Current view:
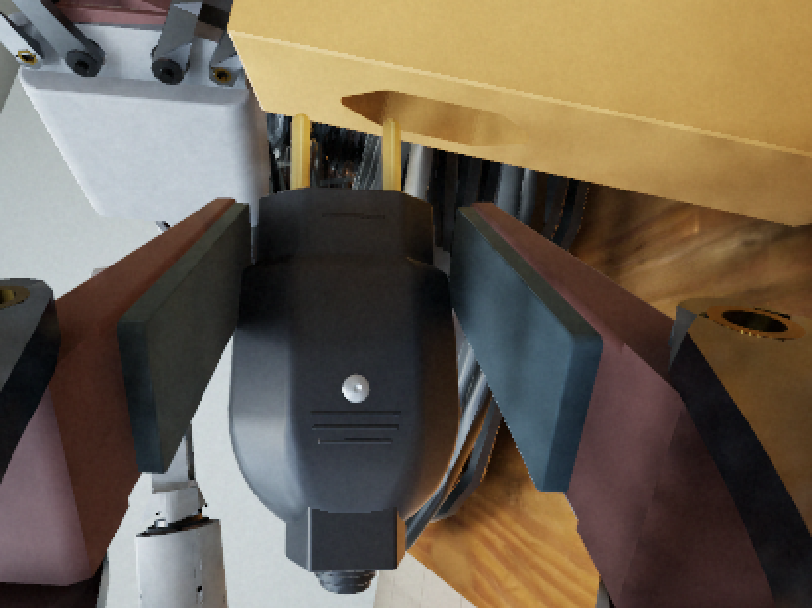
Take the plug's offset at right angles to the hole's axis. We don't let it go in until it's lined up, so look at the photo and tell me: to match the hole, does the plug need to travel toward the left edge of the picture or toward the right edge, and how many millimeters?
Toward the right edge, 18.2 mm

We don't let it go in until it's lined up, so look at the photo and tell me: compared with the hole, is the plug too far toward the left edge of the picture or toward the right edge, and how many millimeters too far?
Toward the left edge, 18.2 mm

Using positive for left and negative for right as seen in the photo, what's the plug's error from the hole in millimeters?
+18.2 mm

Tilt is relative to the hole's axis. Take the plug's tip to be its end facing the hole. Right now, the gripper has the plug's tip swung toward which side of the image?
Left

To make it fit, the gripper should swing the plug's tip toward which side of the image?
Right

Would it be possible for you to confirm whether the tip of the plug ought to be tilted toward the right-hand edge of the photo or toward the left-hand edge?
It ought to be tilted toward the right-hand edge.

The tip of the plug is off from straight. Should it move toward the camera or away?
toward

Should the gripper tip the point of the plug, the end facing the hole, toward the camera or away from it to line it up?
Toward the camera

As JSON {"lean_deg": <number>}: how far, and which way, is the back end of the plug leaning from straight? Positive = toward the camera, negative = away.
{"lean_deg": 8}

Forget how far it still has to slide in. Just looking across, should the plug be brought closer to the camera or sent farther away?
farther away
